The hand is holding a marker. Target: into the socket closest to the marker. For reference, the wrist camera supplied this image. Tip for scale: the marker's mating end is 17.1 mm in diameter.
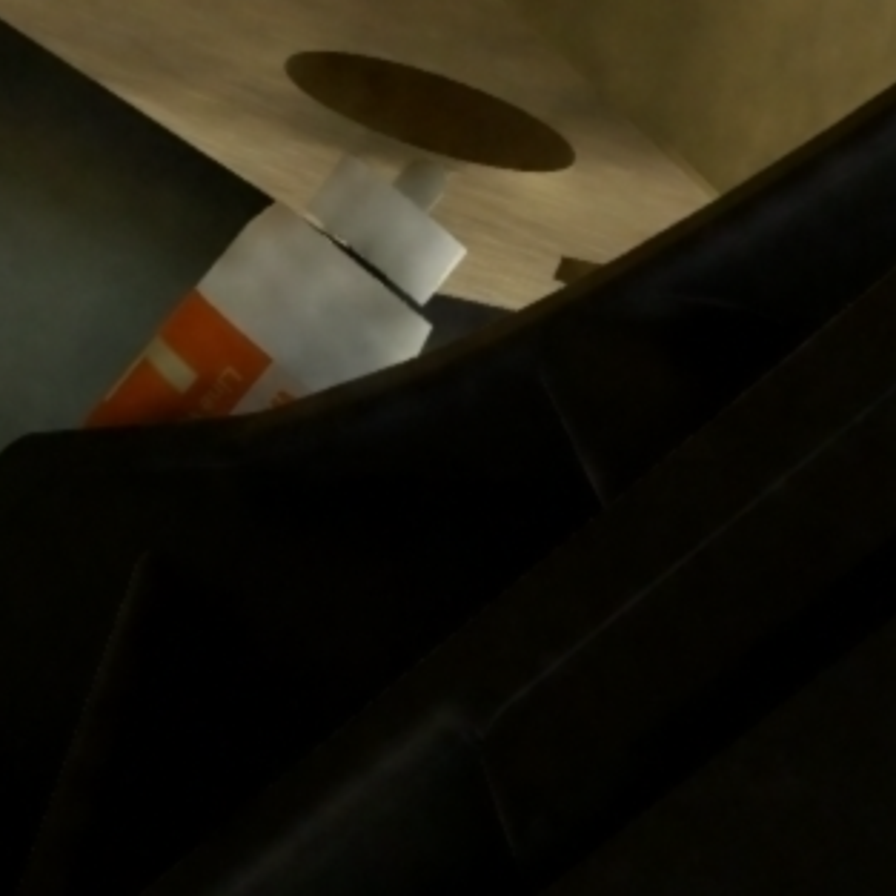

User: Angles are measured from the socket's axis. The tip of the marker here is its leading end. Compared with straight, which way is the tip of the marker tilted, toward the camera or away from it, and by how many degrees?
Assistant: Toward the camera, 9°
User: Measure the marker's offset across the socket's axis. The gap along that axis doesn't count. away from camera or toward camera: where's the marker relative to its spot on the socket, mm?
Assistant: away from camera, 11 mm
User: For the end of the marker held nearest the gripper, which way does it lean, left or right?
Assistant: left
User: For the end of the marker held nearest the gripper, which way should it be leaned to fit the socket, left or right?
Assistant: right
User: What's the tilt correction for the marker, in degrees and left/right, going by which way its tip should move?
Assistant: 21° left
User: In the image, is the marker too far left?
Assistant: No
